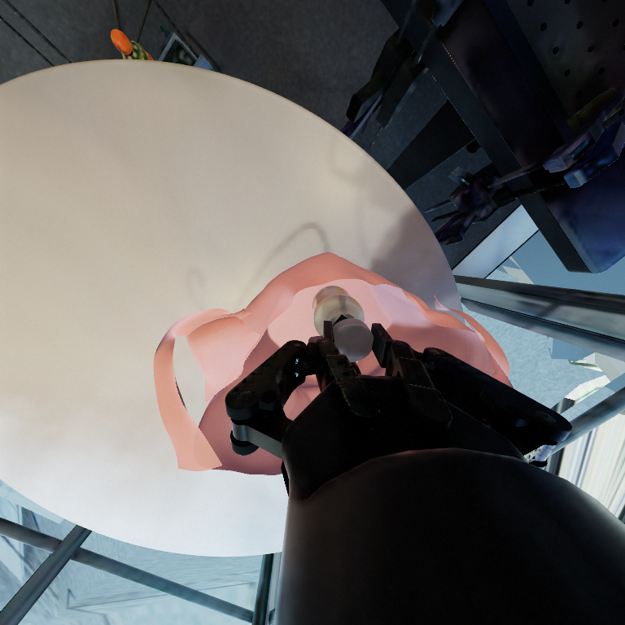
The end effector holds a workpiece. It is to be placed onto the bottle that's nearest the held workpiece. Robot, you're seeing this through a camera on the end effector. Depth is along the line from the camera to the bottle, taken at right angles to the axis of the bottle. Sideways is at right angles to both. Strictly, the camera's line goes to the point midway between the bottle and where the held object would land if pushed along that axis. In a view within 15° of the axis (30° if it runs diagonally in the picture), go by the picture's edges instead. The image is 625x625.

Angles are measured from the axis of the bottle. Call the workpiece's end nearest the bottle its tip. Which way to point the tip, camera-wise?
Away from the camera.
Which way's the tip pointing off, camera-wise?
Toward the camera.
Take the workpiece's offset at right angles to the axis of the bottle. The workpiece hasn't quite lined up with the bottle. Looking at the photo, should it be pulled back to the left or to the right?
It should be pulled back to the left.
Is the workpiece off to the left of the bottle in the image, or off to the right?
It's off to the right.
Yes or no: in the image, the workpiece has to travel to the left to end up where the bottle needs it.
Yes
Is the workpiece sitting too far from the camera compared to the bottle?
Yes
